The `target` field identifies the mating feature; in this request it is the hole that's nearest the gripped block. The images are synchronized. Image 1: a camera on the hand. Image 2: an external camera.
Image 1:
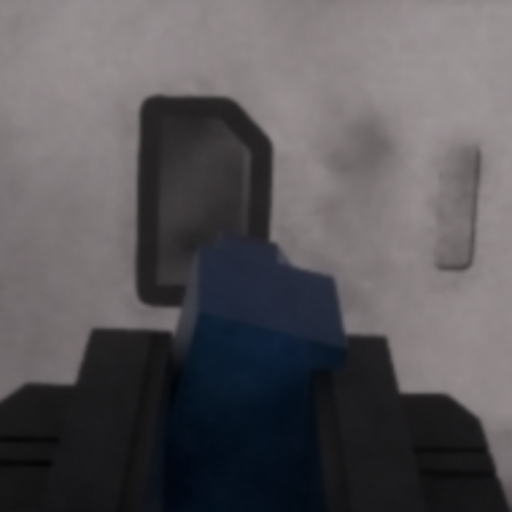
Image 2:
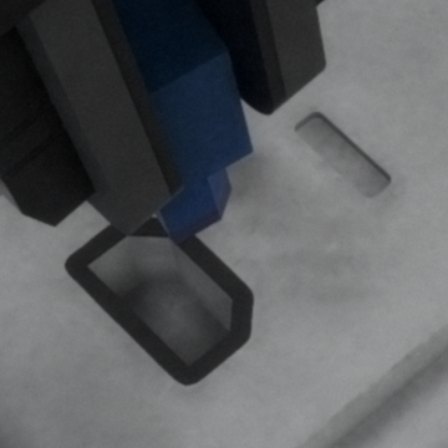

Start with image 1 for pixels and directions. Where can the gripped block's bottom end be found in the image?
x=239, y=326
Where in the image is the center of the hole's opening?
x=204, y=203
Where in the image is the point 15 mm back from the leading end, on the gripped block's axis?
x=238, y=388
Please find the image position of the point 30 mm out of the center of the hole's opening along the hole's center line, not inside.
x=218, y=300
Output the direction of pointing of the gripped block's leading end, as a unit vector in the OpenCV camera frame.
[-0.02, -0.20, 0.98]
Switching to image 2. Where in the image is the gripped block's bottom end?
x=169, y=165
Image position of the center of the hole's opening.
x=168, y=290
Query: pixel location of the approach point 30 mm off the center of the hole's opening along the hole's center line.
x=127, y=144
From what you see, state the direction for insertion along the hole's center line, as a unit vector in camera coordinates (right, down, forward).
[0.05, 0.39, 0.92]
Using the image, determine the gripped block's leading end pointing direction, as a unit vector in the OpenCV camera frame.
[0.11, 0.35, 0.93]
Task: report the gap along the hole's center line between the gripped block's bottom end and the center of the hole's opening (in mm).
27.5
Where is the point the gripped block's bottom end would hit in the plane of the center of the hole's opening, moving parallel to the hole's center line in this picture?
x=201, y=297
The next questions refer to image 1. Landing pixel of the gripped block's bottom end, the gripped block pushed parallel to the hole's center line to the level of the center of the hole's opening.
x=224, y=234
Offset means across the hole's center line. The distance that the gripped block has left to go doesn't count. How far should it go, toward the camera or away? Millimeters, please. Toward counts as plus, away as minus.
+3.9 mm
